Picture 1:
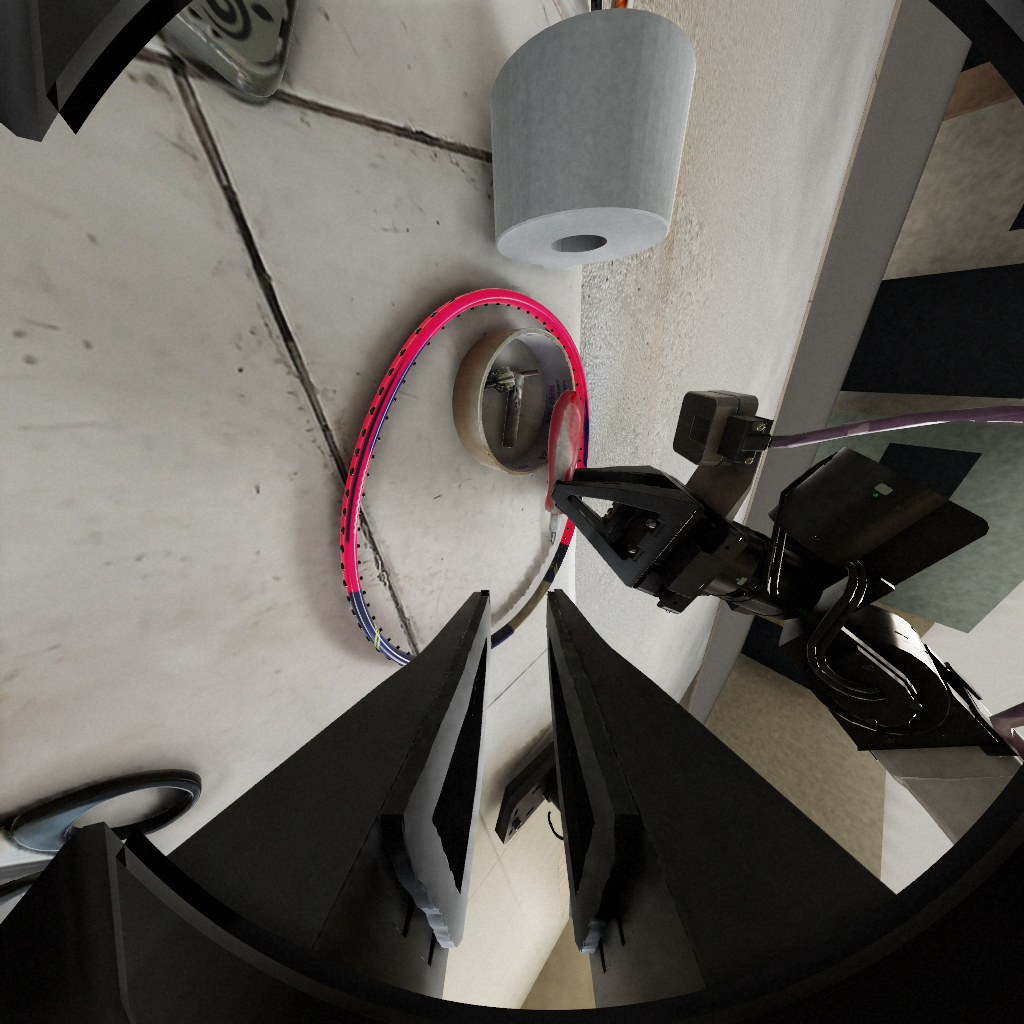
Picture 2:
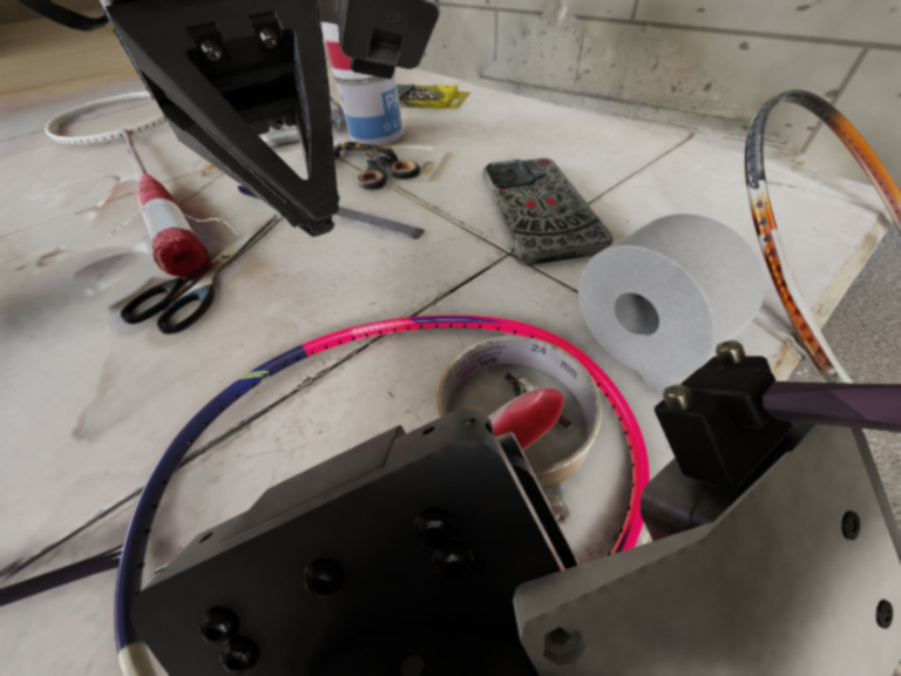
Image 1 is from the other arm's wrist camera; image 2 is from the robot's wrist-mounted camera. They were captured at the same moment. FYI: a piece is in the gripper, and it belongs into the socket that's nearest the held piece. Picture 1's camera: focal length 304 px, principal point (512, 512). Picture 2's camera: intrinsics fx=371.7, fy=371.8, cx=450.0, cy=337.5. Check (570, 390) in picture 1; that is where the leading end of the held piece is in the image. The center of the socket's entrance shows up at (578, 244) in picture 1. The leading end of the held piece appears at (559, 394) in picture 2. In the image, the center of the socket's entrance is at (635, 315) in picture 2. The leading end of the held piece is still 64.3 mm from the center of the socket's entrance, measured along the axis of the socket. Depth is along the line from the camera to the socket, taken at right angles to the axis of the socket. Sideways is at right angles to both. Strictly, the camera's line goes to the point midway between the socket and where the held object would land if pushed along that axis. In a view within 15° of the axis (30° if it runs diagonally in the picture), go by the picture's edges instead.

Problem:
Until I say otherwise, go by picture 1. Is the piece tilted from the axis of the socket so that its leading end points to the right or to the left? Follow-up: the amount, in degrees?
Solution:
3° right
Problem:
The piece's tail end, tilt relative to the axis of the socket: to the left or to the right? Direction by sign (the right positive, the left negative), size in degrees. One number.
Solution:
-3
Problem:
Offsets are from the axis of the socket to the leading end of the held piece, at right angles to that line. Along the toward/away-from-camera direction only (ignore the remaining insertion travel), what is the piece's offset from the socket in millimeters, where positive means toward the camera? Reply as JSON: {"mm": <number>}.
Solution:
{"mm": -9}
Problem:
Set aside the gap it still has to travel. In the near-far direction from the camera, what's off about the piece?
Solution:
It's too far from the camera.
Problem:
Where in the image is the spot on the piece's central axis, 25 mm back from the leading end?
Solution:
(565, 432)
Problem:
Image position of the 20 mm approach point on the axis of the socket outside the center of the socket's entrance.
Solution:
(575, 296)
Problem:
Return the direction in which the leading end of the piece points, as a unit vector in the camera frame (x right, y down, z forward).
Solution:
[0.03, -0.89, -0.46]
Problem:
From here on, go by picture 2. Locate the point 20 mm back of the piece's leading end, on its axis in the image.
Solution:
(527, 417)
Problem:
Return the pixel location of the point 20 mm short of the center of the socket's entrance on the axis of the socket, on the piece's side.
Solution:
(611, 332)
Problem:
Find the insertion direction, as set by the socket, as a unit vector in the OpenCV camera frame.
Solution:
[0.81, -0.48, 0.35]
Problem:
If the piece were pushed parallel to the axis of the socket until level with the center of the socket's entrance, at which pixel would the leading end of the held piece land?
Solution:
(645, 330)
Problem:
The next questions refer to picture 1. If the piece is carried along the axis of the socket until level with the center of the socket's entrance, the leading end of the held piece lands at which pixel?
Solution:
(578, 250)
